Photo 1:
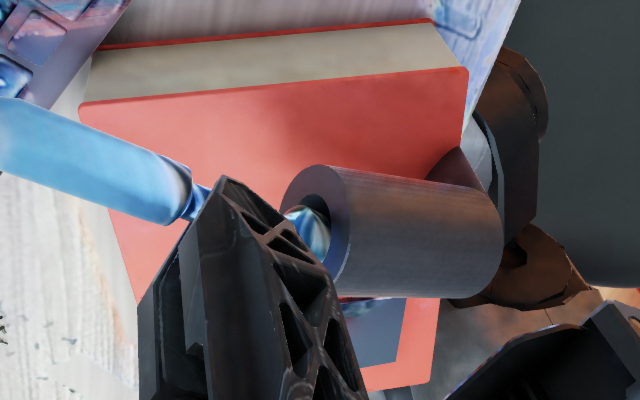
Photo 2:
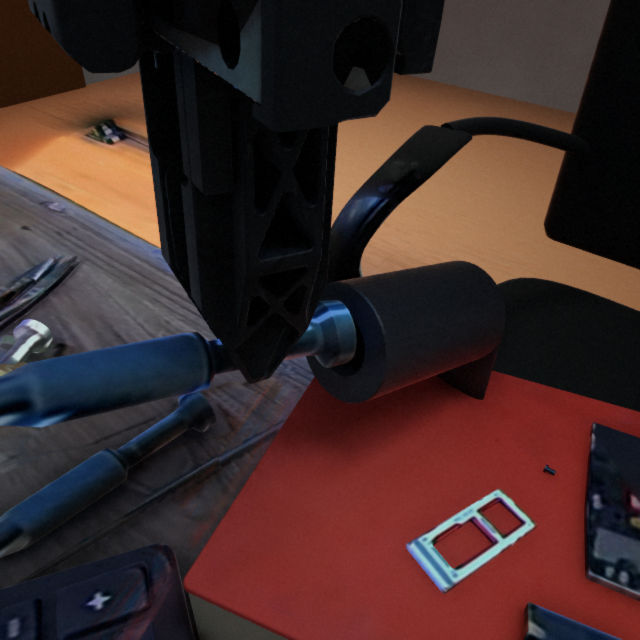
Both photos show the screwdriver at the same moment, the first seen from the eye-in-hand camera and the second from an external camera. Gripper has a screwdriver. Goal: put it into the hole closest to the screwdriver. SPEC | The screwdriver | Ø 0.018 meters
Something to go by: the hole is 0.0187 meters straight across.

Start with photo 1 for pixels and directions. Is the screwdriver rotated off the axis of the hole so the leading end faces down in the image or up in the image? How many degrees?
14.1 degrees down
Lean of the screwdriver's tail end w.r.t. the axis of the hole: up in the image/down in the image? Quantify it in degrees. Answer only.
14.1 degrees up
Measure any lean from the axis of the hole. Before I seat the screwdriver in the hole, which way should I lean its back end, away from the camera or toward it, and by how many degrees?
Away from the camera, by 2.9 degrees.
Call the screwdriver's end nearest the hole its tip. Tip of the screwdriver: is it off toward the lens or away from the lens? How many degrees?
Away from the lens, 2.9°
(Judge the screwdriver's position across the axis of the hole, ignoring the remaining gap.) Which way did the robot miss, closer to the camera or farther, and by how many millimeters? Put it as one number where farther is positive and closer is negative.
-3.4 mm
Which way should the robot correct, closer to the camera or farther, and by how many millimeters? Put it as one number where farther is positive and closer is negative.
+3.4 mm
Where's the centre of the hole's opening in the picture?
(310, 229)
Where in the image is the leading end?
(307, 245)
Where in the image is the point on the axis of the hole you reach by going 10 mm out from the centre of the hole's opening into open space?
(277, 226)
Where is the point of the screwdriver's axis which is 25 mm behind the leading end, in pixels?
(226, 213)
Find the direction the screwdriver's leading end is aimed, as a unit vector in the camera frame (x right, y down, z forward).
[0.74, 0.33, 0.58]
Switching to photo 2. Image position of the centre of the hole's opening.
(340, 343)
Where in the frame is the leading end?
(340, 331)
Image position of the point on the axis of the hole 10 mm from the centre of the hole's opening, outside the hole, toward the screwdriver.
(313, 351)
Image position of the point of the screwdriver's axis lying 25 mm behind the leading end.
(253, 348)
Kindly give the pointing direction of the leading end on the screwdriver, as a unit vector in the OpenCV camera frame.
[0.89, -0.17, 0.43]
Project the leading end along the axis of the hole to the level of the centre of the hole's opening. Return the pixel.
(346, 329)
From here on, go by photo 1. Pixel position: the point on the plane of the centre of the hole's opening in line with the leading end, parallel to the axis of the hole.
(316, 245)
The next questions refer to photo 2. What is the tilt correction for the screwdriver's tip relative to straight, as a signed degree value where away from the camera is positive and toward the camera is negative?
+14.1°
